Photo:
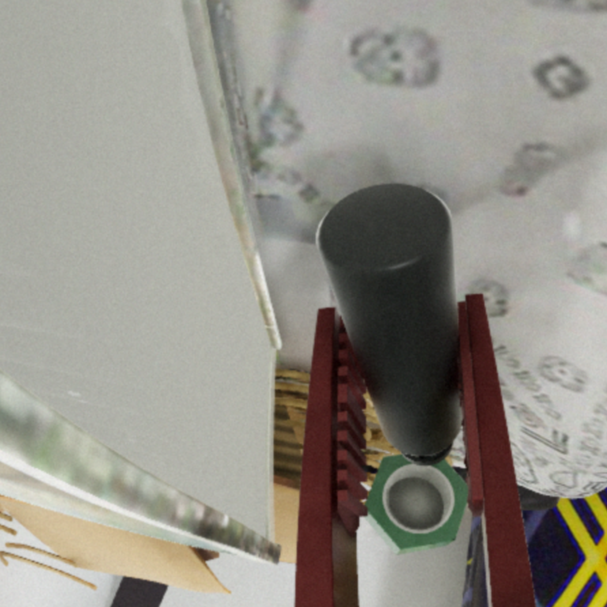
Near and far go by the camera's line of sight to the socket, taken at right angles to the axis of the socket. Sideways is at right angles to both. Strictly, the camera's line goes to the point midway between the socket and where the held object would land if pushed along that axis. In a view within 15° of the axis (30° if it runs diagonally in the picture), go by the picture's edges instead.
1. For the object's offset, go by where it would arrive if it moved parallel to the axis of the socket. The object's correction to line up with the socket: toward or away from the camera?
Toward
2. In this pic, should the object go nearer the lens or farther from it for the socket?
Nearer
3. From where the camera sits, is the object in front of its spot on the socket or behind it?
behind
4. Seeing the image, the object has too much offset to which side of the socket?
The left
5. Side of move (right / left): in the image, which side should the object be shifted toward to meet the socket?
Right
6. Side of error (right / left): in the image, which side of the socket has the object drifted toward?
Left
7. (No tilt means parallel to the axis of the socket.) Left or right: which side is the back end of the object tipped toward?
Left
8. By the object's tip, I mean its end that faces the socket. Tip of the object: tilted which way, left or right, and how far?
15° to the right
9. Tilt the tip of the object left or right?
Left
